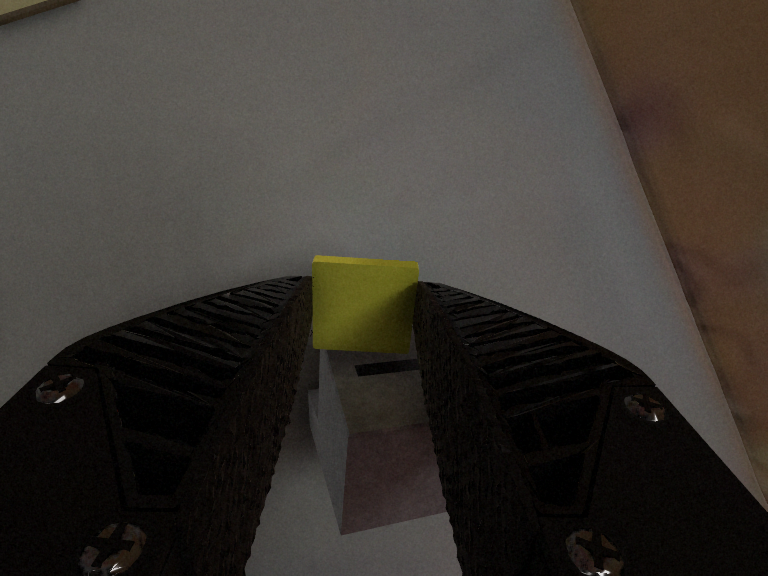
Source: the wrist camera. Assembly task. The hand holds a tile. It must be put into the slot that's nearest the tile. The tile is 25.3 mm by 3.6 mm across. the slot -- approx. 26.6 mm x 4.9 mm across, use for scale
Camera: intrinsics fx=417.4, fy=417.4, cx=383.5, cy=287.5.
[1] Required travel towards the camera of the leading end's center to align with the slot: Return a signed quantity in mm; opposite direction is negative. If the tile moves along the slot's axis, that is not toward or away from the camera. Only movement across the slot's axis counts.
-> -3.7

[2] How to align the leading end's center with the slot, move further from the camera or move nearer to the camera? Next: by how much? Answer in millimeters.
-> 3.7 mm further

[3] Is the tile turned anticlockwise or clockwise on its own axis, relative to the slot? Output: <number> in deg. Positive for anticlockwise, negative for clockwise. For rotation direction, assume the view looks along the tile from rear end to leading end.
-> -16

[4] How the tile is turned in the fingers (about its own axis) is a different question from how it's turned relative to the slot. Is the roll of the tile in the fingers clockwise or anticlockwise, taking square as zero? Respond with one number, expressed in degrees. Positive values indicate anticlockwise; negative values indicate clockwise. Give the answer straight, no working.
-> -1

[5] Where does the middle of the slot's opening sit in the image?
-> (402, 365)

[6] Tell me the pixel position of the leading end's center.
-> (361, 347)

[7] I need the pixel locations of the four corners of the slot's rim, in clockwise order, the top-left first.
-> (354, 365), (441, 356), (448, 366), (358, 376)

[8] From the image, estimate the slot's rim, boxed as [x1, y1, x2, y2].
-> [354, 356, 448, 376]

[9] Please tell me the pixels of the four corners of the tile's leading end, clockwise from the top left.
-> (314, 340), (408, 345), (408, 354), (312, 348)

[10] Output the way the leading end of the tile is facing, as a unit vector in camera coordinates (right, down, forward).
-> [-0.07, 0.88, 0.48]

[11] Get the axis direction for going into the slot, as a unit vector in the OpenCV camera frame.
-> [-0.09, 0.88, 0.46]

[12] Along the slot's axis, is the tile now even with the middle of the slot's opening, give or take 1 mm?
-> no

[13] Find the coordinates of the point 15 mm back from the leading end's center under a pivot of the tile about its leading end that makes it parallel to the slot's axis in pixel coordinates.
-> (365, 298)

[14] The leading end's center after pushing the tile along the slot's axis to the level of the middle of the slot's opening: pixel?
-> (359, 369)
